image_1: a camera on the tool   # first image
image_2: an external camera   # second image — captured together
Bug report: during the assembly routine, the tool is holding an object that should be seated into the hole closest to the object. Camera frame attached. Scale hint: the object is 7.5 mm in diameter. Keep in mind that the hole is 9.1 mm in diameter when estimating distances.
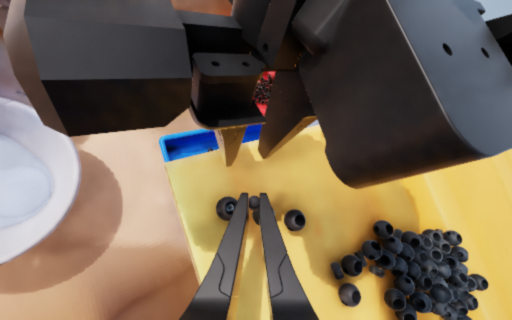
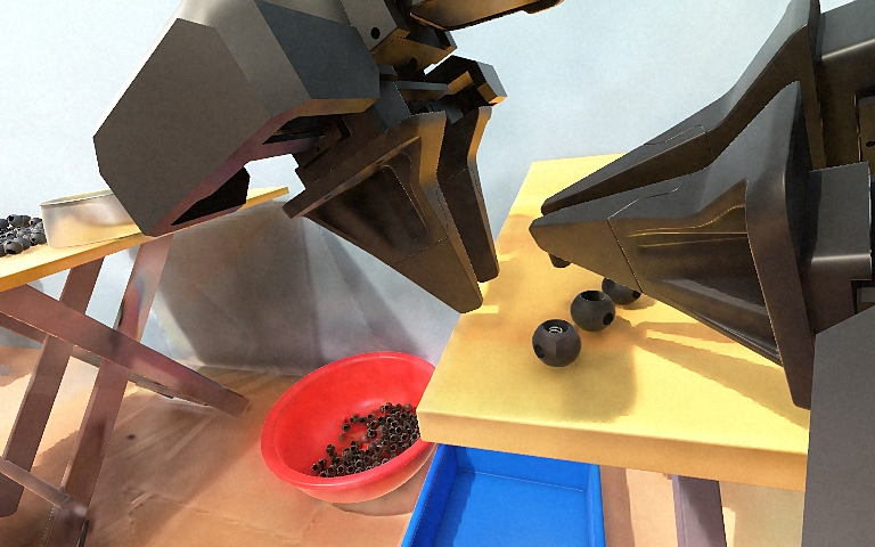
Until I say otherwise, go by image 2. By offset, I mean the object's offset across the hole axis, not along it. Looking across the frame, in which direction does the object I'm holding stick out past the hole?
To the right.
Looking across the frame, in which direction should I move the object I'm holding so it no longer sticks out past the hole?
To the left.
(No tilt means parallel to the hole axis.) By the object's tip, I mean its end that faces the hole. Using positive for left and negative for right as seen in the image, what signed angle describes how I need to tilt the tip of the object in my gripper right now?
14°
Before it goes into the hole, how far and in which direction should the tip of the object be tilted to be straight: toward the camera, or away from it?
21° toward the camera
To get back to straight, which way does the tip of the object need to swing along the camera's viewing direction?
Toward the camera
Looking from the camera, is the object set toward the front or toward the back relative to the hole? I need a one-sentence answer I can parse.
It is set toward the back.
